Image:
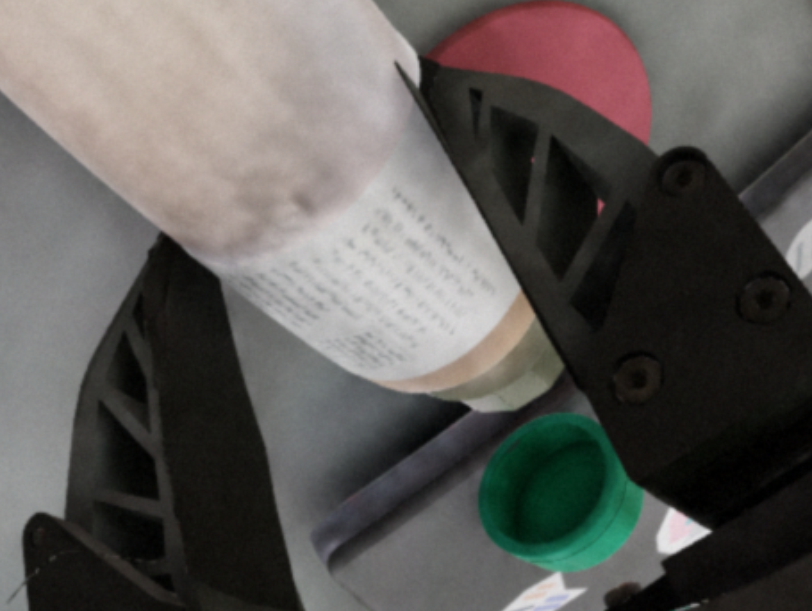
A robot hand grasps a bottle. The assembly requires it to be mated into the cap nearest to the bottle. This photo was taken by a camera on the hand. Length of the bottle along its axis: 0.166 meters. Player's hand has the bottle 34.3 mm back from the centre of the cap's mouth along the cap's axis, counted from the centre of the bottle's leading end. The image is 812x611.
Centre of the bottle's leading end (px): (506, 344)
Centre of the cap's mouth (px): (545, 482)
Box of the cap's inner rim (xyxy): [487, 423, 605, 544]
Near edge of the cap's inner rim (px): (587, 517)
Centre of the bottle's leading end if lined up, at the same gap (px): (469, 428)
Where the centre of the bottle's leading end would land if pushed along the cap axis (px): (576, 405)

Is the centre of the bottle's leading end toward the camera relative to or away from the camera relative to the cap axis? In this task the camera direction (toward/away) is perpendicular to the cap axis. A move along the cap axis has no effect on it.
Away

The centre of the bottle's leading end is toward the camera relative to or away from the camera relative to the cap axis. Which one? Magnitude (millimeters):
8.5 mm away

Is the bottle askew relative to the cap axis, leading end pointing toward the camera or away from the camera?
Away

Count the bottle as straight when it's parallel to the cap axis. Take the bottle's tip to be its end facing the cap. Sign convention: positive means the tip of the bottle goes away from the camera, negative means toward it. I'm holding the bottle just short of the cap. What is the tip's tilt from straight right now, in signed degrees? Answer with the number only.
7

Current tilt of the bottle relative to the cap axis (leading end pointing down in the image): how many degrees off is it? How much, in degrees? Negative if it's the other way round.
-1

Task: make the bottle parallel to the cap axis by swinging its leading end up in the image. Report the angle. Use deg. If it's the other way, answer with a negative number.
-1

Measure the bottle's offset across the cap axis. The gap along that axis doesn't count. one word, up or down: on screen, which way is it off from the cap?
up
